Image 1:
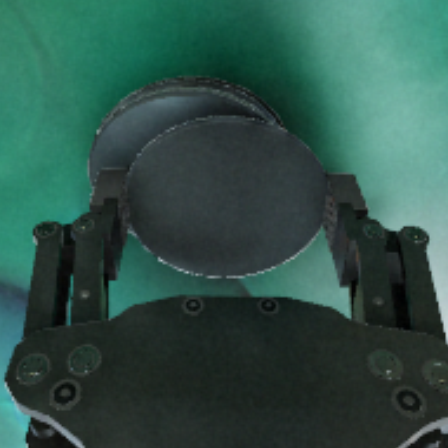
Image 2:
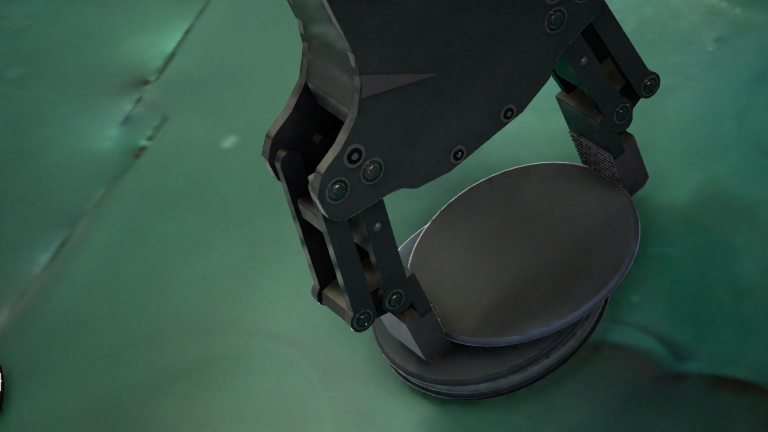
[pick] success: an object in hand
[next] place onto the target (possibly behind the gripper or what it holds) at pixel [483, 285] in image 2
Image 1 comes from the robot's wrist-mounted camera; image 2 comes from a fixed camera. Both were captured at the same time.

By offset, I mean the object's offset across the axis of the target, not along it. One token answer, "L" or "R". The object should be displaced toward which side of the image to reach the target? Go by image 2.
L

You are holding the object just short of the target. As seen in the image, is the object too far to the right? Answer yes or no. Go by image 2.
Yes
